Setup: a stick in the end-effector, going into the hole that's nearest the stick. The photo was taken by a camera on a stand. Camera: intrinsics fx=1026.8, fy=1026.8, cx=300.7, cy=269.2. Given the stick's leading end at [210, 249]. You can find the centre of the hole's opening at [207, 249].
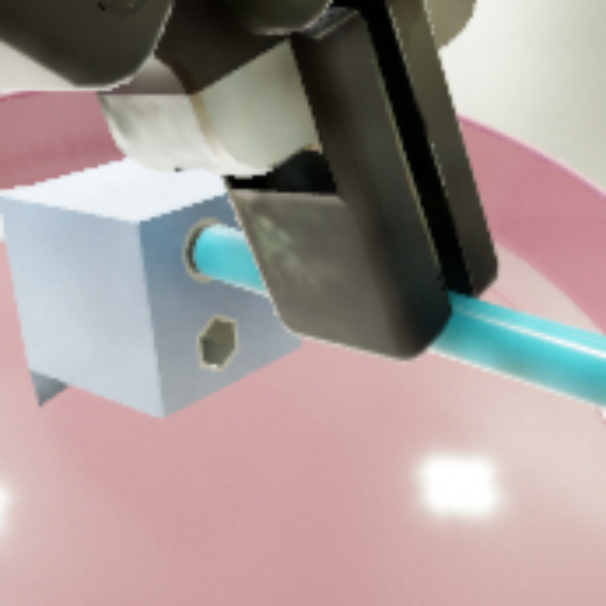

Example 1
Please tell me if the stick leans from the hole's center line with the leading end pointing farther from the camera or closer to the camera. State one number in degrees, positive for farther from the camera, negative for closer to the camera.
1
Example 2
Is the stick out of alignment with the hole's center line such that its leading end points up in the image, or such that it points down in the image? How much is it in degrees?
up, 4°
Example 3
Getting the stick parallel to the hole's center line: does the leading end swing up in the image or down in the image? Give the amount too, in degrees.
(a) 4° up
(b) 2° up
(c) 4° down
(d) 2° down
c
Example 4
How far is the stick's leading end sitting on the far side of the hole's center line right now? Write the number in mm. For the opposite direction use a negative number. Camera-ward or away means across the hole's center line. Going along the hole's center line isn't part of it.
-3.0
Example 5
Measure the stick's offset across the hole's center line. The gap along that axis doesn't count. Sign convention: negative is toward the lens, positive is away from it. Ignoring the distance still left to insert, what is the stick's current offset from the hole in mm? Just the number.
-3.0
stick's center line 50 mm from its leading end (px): [521, 346]
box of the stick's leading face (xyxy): [190, 224, 229, 275]
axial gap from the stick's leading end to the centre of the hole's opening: 3.7 mm
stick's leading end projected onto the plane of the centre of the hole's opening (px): [192, 246]
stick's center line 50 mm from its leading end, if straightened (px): [531, 315]
